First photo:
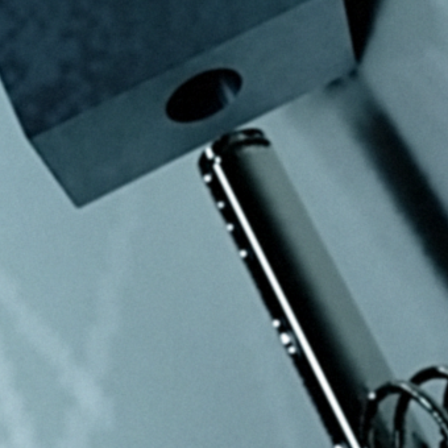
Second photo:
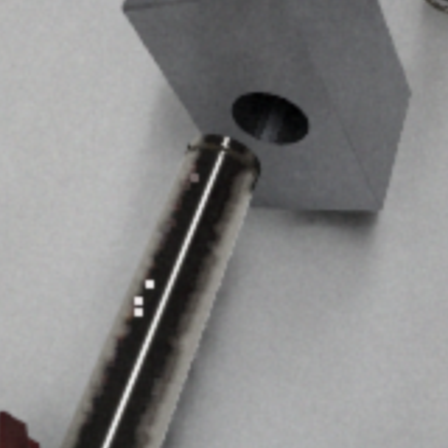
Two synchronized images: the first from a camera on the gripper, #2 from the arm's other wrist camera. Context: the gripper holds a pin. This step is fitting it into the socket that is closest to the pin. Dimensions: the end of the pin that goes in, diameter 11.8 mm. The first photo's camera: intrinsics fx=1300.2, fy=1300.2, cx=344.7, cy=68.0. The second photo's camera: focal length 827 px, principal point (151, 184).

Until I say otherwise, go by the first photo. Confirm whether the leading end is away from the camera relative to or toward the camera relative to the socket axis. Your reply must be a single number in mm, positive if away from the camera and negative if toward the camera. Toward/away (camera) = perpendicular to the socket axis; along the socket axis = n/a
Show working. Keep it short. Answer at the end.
The first photo: leading end at (231, 150), socket at (204, 96)
The second photo: leading end at (224, 157), socket at (269, 119)
Let g be the gap along the axis, d the offset away from the first photo's camera, and s the offset to the right in the first photo
s ≈ -0.2 mm
In the first photo it looks 9.2 mm out along the axis: 0.86 g + 0.51 d = 9.2
In the second photo it looks -4.6 mm across the axis (right is positive): -0.81 d + 0.59 s = -4.6
Solving: g = 7.4 mm, d = 5.5 mm
=> 5.5
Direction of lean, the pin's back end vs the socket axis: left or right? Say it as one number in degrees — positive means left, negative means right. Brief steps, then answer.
Leading end at (231, 150)
30 mm back along its center line: (318, 320)
If it were straight, that would be at (321, 318)
The difference has a component of 4.1 px left
At about 7.23 px/mm, that's 4.1 / 7.23 = 0.6 mm
Its back end leans asin(0.6 / 30) = 1° that way, so its leading end points right
=> 1
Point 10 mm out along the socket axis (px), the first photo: (232, 148)
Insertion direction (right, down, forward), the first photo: [-0.46, -0.75, 0.48]
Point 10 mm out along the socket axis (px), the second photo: (251, 170)
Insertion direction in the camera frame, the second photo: [0.34, -0.80, 0.49]
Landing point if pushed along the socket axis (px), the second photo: (238, 120)
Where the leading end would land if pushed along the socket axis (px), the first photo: (211, 112)
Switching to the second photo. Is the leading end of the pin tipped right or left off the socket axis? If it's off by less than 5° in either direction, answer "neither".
neither
